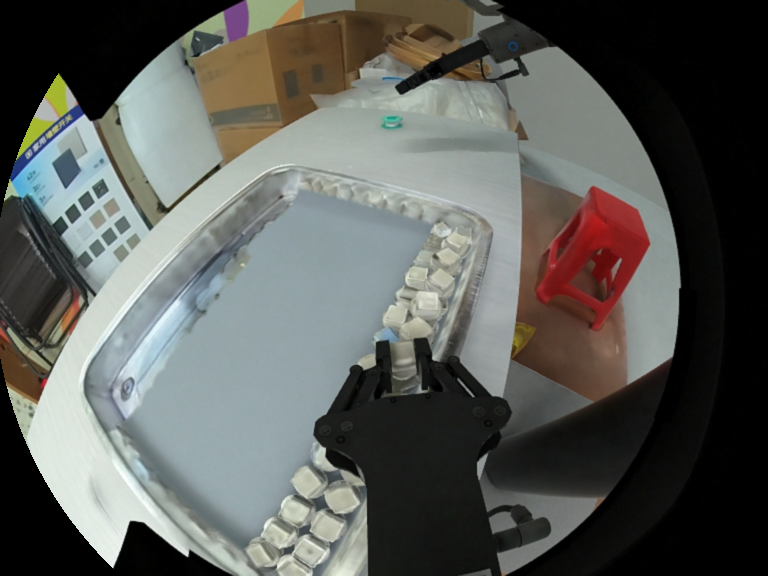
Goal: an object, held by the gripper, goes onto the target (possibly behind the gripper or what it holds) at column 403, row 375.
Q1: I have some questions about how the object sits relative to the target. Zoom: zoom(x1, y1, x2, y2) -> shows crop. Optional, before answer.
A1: zoom(350, 320, 450, 420)
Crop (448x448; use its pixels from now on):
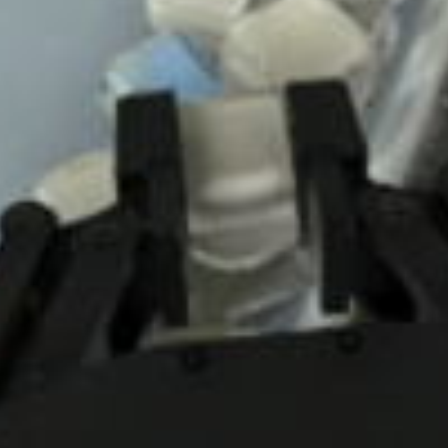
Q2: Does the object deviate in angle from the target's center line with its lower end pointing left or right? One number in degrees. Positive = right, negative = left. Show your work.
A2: Lower end at [231, 216]
20 mm back along its center line: [233, 169]
If it were straight, that would be at [236, 171]
The difference has a component of 2.8 px left
At about 6.64 px/mm, that's 2.8 / 6.64 = 0.4 mm
Its back end leans asin(0.4 / 20) = 1° that way, so its lower end points right
=> 1
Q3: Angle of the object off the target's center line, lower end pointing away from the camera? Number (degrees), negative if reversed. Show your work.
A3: Lower end at [231, 216]
20 mm back along its center line: [233, 169]
If it were straight, that would be at [236, 171]
The difference has a component of 1.9 px away from the camera
At about 6.09 px/mm, that's 1.9 / 6.09 = 0.3 mm
Its back end leans asin(0.3 / 20) = 1° that way, so its lower end points towards the camera
=> -1
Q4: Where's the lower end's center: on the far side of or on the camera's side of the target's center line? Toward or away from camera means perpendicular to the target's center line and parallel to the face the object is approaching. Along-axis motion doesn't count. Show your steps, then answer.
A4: Lower end at [231, 216], target at [237, 249]
Gap along the axis ≈ 10.2 mm
Pushed straight on, it lands at [229, 236]
Its miss has a component of 12.4 px away from the camera
Scale that way ≈ 5.41 px/mm
Offset = 12.4 / 5.41 = 2.3 mm
=> Far side
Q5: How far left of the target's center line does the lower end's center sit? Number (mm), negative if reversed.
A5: 1.7
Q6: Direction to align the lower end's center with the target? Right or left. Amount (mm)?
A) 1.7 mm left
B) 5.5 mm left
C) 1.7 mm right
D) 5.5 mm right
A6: C
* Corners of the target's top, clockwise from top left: [159, 217], [270, 178], [316, 282], [202, 324]
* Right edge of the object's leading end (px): [290, 222]
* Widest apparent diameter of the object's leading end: 119 px
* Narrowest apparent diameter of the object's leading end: 108 px
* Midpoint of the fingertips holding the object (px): [230, 108]
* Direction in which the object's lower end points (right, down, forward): [0.04, 0.62, 0.78]
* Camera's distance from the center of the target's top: 21.1 cm
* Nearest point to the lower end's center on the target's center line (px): [240, 230]
